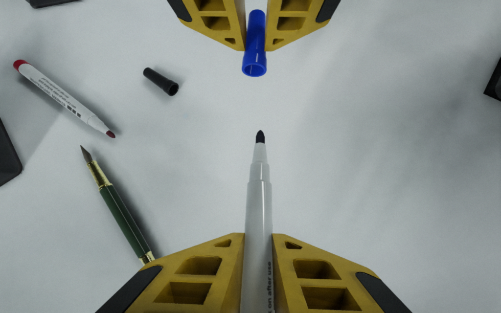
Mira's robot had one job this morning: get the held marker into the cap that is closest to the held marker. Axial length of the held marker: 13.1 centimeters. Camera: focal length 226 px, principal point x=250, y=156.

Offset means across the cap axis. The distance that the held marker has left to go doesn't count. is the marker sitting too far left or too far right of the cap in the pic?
too far right
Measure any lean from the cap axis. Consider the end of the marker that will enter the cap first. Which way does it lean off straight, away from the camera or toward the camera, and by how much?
Away from the camera, 16°
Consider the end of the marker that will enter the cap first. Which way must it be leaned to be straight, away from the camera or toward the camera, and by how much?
Toward the camera, 16°
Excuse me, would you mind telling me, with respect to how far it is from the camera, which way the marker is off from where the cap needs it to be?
Too near the camera
